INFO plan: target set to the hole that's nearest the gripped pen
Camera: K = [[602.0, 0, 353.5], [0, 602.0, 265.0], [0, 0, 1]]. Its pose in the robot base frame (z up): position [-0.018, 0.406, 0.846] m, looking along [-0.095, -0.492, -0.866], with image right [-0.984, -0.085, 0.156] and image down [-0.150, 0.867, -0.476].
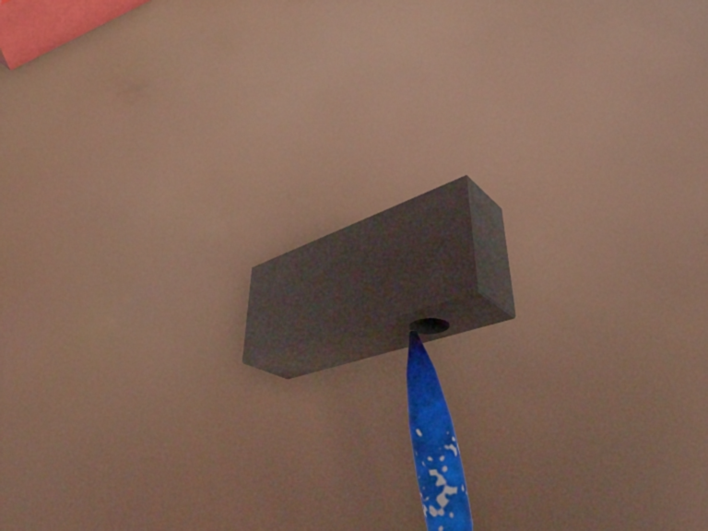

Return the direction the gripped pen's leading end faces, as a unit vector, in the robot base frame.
[0.28, -0.93, 0.22]

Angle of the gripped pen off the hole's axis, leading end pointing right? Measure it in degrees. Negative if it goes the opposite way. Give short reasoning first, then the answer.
Leading end at [412, 330]
30 mm back along its center line: [436, 455]
If it were straight, that would be at [418, 454]
The difference has a component of 18.2 px right
At about 4.37 px/mm, that's 18.2 / 4.37 = 4.2 mm
Its tail end leans asin(4.2 / 30) = 8° that way, so its leading end points left
Answer: -8

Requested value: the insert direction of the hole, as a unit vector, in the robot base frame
[0.08, -1.00, 0.00]

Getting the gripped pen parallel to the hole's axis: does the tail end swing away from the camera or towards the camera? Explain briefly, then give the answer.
If it were straight, the gripped pen would be seen about 67° from end-on
It's seen about 83° from end-on
Its tail end leans 83 - 67 = 16° away from the camera, so its leading end points towards the camera
Answer: towards

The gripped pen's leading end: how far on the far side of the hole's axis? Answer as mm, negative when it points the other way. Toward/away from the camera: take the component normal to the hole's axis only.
1.0

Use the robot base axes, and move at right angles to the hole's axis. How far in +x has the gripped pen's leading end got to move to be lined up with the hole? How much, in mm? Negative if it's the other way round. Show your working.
Move right ≈ 4.0 mm, along [-0.96, -0.07, 0.27]
Move away from the camera ≈ -1.0 mm, along [-0.27, -0.02, -0.96]
x: 4.0 × -0.96 + -1.0 × -0.27 = -3.6 mm
Answer: -3.6

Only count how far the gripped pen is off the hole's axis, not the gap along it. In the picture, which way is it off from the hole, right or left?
left

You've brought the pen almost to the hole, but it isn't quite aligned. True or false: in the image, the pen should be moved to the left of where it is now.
False

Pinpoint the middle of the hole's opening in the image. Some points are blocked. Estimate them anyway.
[429, 326]

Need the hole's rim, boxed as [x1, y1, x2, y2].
[408, 318, 449, 334]

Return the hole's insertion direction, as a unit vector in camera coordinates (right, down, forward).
[0.01, -0.88, 0.48]

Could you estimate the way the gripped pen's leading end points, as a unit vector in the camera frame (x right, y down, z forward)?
[-0.16, -0.96, 0.24]

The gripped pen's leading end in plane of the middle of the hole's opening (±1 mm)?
yes

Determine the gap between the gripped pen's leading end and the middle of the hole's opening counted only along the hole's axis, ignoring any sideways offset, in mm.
0.5 mm

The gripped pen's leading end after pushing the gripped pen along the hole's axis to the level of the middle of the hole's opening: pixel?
[412, 328]
